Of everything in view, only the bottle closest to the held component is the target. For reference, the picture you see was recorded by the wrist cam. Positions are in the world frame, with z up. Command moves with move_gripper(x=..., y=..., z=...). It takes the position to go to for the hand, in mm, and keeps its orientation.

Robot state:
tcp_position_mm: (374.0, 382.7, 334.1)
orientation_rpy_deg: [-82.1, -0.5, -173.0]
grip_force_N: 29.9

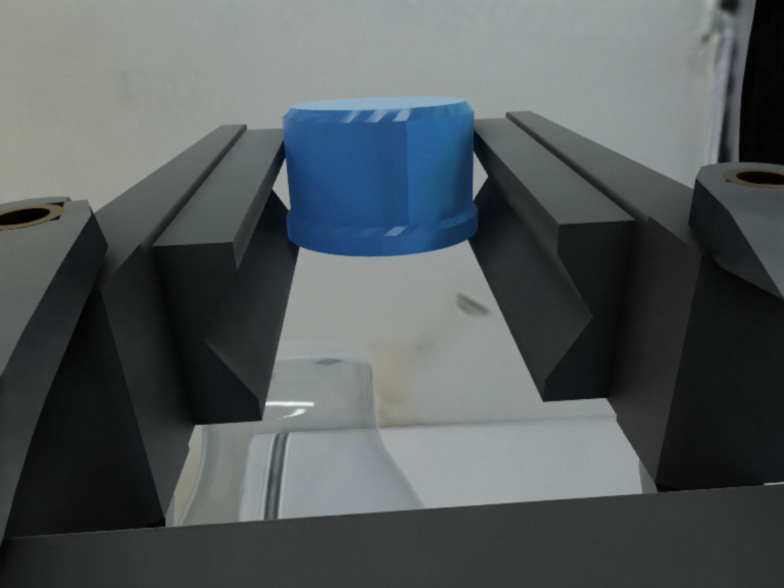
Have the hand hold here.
move_gripper(x=374.0, y=382.7, z=334.1)
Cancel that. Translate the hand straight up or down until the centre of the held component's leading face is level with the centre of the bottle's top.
move_gripper(x=374.0, y=382.7, z=317.0)
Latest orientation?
[-82.1, -0.5, -173.0]
